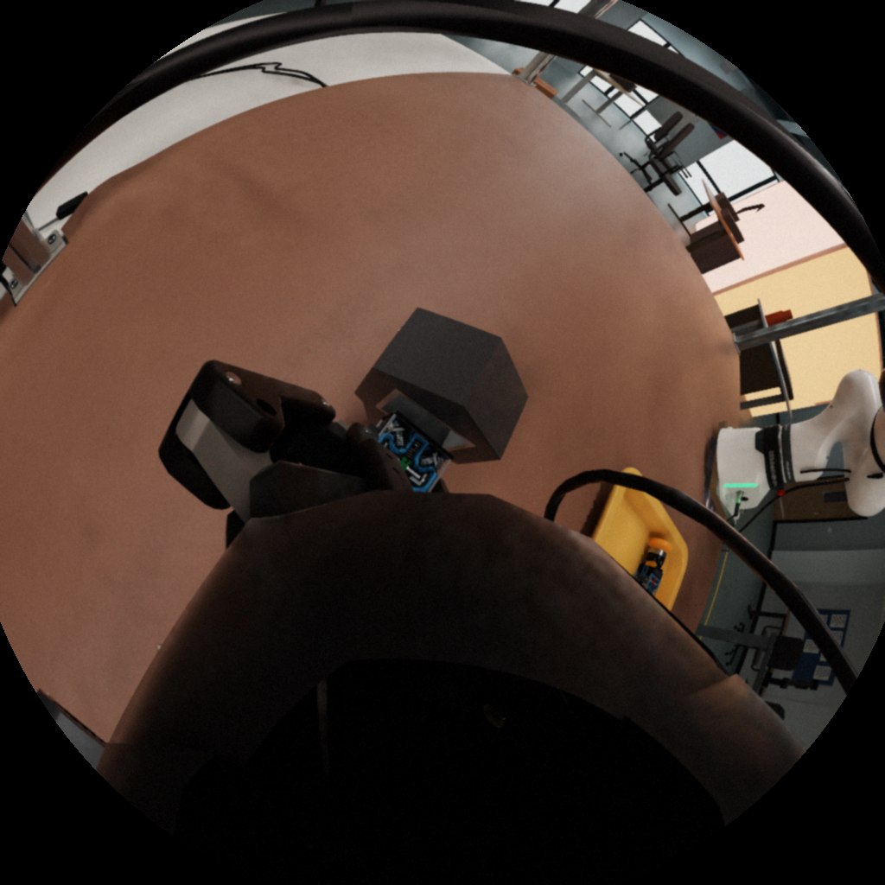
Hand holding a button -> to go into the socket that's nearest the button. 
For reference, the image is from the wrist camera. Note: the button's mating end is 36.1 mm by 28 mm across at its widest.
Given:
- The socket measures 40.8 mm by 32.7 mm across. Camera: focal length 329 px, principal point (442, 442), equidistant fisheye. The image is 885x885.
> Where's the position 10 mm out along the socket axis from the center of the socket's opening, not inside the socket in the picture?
(412, 441)
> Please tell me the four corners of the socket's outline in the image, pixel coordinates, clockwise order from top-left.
(380, 408), (399, 393), (469, 443), (440, 449)
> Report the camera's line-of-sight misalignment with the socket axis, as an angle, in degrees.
70°
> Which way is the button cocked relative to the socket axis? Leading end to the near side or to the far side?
near side
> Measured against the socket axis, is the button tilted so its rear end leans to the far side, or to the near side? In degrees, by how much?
far side, 3°
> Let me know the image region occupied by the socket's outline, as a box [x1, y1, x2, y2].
[380, 393, 469, 449]
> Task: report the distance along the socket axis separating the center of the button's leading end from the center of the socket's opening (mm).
5 mm
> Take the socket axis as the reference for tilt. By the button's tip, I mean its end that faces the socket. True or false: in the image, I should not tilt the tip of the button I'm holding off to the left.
False
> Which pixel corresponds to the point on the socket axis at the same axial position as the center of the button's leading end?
(417, 433)
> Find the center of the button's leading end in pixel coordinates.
(416, 435)
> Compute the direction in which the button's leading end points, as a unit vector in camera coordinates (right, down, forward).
[0.54, -0.79, 0.28]
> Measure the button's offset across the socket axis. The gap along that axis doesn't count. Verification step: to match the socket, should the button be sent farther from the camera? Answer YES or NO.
NO
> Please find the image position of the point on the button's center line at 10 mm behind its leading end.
(405, 451)
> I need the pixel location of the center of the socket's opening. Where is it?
(422, 424)
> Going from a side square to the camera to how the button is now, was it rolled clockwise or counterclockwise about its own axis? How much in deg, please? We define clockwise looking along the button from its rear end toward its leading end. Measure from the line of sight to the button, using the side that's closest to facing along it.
clockwise, 14°
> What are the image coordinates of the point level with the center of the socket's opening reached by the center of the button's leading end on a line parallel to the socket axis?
(421, 426)
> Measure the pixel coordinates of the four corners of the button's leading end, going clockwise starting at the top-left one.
(382, 416), (397, 409), (454, 456), (432, 456)
